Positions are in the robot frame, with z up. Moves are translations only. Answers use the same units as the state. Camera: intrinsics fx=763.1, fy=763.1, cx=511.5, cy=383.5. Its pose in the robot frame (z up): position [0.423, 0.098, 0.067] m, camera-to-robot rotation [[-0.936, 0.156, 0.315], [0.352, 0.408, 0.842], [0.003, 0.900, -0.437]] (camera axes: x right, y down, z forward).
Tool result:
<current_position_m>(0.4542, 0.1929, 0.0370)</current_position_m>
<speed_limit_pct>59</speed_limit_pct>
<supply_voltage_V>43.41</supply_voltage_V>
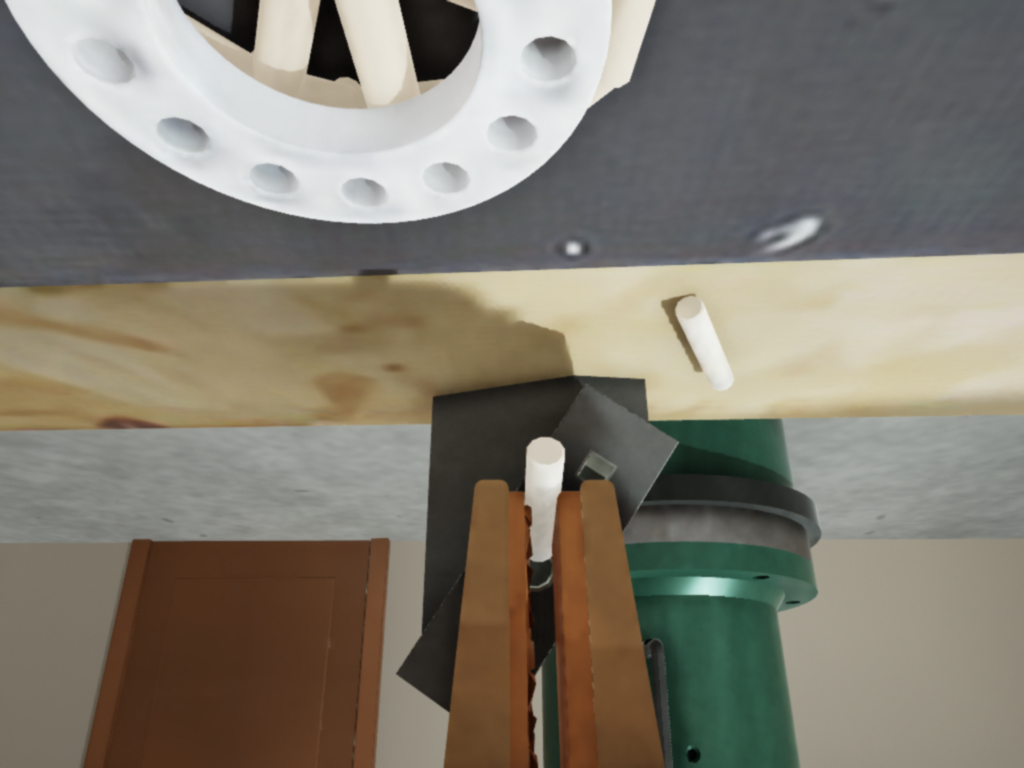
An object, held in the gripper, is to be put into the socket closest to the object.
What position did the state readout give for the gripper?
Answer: (0.4542, 0.1929, 0.0370)
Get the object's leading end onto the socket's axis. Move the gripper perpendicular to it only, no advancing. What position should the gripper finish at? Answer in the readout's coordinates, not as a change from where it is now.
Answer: (0.4549, 0.1933, 0.0397)
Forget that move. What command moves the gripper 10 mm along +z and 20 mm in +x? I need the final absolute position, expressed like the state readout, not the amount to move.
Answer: (0.4742, 0.1929, 0.0470)
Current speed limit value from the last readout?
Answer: 59%
